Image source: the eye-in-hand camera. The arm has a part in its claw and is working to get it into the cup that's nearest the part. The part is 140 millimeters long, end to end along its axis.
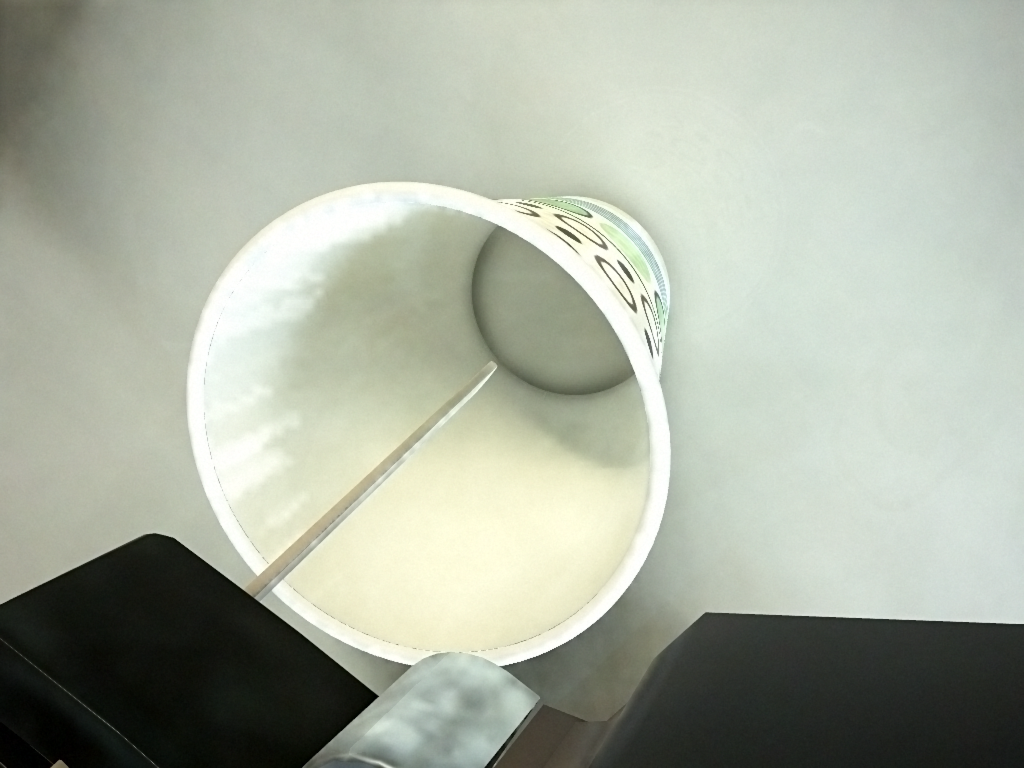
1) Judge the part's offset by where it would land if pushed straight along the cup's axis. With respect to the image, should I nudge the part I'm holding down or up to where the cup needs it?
down
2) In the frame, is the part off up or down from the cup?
up
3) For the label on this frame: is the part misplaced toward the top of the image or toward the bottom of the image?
Top
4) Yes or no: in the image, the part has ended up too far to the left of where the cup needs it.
No
